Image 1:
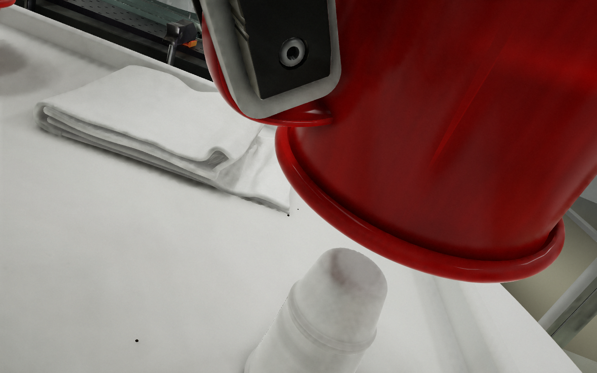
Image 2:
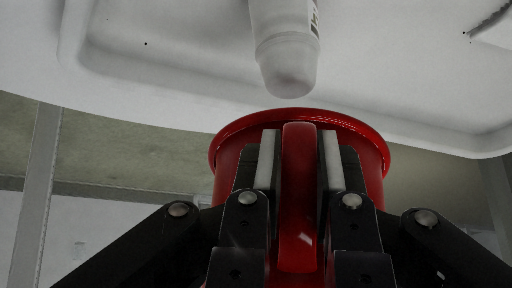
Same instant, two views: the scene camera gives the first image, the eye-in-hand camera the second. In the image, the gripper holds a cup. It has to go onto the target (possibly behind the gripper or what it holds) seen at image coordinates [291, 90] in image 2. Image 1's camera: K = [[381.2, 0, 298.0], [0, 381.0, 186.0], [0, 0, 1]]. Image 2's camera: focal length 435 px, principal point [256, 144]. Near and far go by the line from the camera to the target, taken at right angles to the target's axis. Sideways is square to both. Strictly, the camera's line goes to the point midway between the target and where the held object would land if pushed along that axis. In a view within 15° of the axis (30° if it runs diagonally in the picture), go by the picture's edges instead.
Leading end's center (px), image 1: [410, 173]
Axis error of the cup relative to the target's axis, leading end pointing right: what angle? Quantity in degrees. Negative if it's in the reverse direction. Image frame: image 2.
5
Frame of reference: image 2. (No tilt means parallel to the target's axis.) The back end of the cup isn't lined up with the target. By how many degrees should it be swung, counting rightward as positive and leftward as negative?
+5°
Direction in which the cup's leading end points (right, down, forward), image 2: [0.06, -0.83, 0.56]
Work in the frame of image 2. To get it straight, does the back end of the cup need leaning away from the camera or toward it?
Away from the camera
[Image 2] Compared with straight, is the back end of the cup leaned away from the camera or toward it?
Toward the camera
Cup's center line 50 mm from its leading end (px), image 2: [295, 253]
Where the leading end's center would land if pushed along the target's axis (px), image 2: [291, 90]
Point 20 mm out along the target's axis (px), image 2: [293, 123]
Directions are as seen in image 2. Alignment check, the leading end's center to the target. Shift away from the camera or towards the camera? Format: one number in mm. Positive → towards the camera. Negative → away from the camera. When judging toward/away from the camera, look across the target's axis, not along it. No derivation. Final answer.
0.2
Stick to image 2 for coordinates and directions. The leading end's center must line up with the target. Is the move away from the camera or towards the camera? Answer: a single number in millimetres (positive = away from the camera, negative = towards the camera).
-0.2
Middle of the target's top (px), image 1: [357, 266]
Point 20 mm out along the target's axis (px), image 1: [381, 223]
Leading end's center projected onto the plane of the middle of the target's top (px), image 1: [357, 265]
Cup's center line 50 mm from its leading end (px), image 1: [488, 13]
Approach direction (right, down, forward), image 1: [-0.36, 0.83, 0.42]
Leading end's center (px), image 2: [297, 159]
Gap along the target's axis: 40.9 mm
